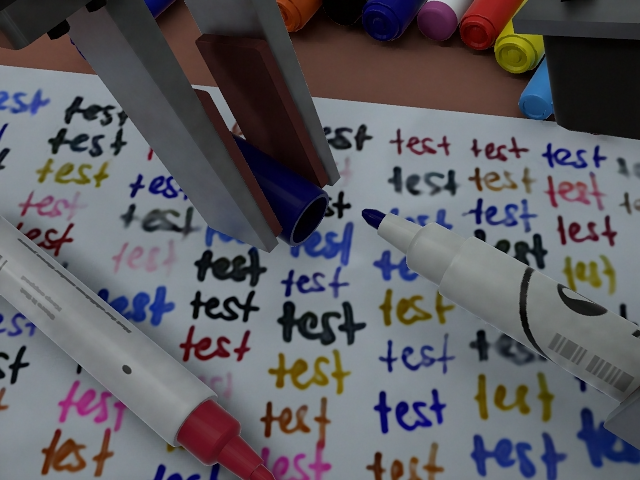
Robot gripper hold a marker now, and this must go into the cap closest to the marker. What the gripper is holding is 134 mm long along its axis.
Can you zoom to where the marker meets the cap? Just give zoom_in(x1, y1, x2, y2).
zoom_in(300, 120, 520, 340)
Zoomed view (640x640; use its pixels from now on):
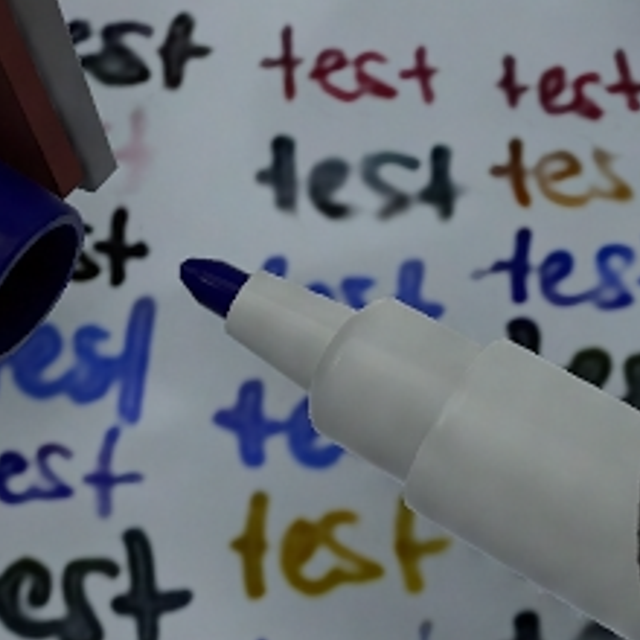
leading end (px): (178,263)
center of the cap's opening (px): (29,291)
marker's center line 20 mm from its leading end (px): (379,379)
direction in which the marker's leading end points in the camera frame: [-0.80, -0.49, 0.35]
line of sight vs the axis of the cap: 70°
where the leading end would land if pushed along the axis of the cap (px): (94,208)
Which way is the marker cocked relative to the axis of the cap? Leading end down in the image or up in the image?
down
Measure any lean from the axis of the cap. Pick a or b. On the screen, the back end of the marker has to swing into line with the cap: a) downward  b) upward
a
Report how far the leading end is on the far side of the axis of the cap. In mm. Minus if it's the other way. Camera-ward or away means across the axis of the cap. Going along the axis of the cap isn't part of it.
2.1
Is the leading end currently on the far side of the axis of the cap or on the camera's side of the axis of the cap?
far side
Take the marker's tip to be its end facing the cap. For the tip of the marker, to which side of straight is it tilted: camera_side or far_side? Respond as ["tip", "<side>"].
["tip", "far_side"]
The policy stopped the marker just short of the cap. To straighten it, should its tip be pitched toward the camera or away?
Its tip should be pitched toward the camera.
